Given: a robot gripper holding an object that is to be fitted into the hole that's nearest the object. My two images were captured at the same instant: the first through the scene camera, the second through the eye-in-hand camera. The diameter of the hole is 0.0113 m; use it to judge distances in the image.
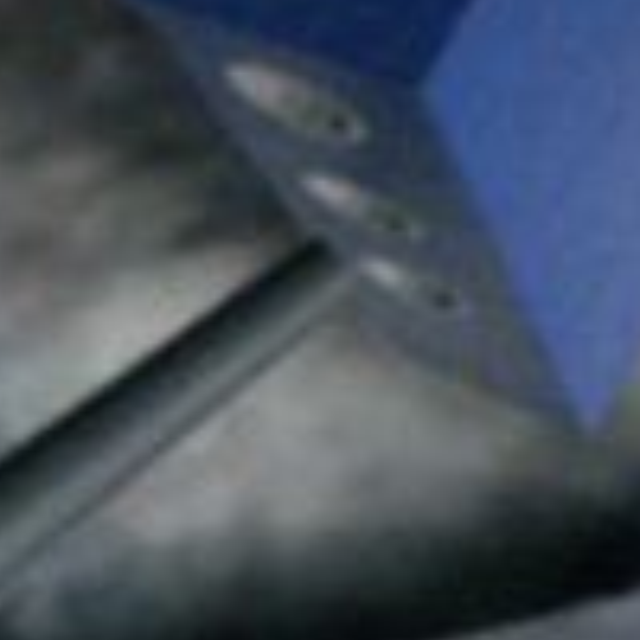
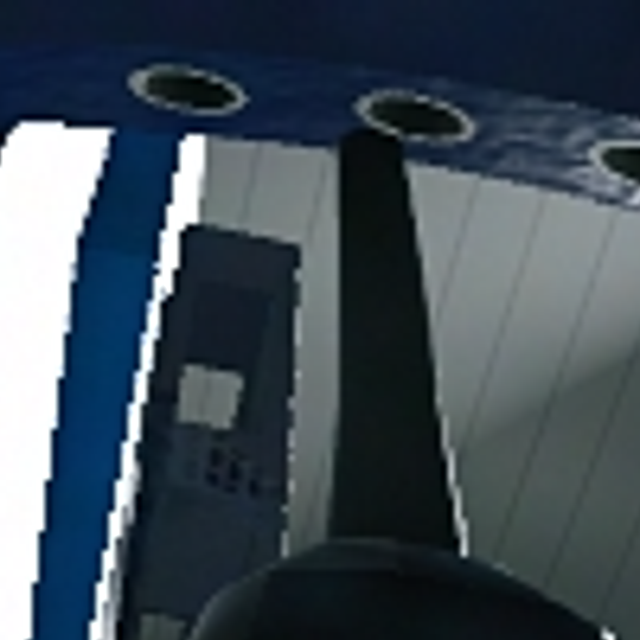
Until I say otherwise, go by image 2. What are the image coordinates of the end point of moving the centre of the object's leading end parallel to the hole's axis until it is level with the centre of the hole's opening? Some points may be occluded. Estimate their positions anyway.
[377, 109]

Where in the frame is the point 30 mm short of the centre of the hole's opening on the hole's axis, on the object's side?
[375, 330]

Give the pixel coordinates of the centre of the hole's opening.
[415, 118]

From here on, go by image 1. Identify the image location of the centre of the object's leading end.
[335, 265]

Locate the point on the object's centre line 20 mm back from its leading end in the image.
[182, 383]

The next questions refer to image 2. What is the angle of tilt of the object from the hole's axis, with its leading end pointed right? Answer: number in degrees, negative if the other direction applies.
-10

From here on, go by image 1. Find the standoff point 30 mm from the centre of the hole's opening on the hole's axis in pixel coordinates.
[209, 461]

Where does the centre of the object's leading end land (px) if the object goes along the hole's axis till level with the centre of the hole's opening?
[364, 218]

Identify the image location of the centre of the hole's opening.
[360, 206]

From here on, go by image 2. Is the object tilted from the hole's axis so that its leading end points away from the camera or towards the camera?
away

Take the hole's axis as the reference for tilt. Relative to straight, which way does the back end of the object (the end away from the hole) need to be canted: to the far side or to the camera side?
Far side

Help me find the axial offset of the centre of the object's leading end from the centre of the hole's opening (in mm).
6

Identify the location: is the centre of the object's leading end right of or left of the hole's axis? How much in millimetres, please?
4 mm left

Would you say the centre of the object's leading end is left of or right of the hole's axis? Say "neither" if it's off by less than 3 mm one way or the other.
left

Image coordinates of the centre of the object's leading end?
[369, 147]

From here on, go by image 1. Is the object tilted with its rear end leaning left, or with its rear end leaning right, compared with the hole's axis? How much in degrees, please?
21° left
